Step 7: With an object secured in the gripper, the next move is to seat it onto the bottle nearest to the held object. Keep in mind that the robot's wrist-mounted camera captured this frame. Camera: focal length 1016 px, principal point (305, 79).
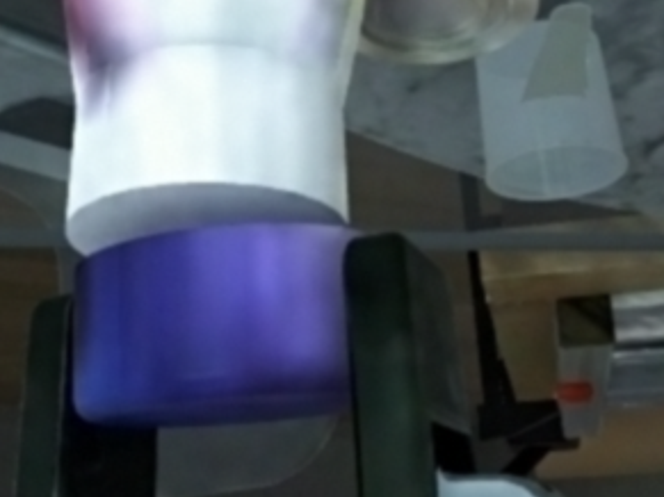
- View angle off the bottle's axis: 70 deg
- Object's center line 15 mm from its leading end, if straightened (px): (231, 381)
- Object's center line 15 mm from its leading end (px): (238, 383)
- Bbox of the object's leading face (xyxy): [74, 219, 387, 294]
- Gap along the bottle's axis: 3.2 mm
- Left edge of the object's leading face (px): (74, 271)
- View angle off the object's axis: 77 deg
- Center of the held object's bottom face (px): (232, 261)
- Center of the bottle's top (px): (208, 236)
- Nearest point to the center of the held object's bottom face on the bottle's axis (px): (208, 260)
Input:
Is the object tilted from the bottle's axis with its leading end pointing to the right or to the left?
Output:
Left
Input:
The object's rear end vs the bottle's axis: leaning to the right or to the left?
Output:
Right
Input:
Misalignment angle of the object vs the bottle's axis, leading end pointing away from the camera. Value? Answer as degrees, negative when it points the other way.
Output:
-5
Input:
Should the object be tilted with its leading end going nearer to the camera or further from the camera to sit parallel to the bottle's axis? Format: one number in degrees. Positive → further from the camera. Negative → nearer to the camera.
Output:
5
